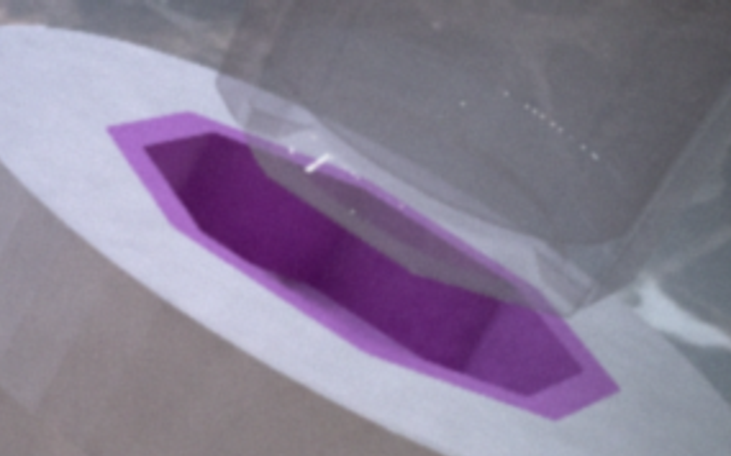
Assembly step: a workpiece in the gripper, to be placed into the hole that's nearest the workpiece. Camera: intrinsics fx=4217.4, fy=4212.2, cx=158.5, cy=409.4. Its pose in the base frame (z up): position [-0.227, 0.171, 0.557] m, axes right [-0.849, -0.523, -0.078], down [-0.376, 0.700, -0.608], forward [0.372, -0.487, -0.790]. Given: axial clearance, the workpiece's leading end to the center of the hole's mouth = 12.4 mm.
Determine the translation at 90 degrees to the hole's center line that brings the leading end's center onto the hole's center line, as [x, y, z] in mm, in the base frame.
[0.8, 2.6, 2.7]

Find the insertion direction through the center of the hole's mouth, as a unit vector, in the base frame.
[0.19, 0.67, -0.72]

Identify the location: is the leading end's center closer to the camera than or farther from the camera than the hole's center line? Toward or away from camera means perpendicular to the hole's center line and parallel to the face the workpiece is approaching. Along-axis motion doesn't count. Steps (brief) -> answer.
Leading end at [420, 188], hole at [365, 259]
Gap along the axis ≈ 12.4 mm
Pushed straight in, it lands at [379, 261]
Its miss has a component of 6.0 px farther from the camera
Scale that way ≈ 1.82 px/mm
Offset = 6.0 / 1.82 = 3.3 mm
So: farther

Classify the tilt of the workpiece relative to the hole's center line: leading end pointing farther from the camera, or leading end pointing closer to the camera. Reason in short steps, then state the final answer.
If it were straight, the workpiece would be seen about 76° from end-on
It's seen about 71° from end-on
Its tail end leans 76 - 71 = 5° closer to the camera, so its leading end points farther from the camera
So: farther

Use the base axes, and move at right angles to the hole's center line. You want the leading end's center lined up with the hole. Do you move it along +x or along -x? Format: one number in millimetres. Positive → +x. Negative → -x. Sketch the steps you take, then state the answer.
Move right ≈ -2.0 mm, along [-0.93, -0.10, -0.34]
Move farther from the camera ≈ -3.3 mm, along [0.30, -0.74, -0.60]
x: -2.0 × -0.93 + -3.3 × 0.3 = 0.9 mm
So: 0.9
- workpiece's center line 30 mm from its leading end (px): [517, 12]
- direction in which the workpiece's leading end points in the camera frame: [-0.43, 0.81, 0.40]
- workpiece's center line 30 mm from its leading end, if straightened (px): [521, 9]
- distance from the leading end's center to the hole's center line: 3.8 mm
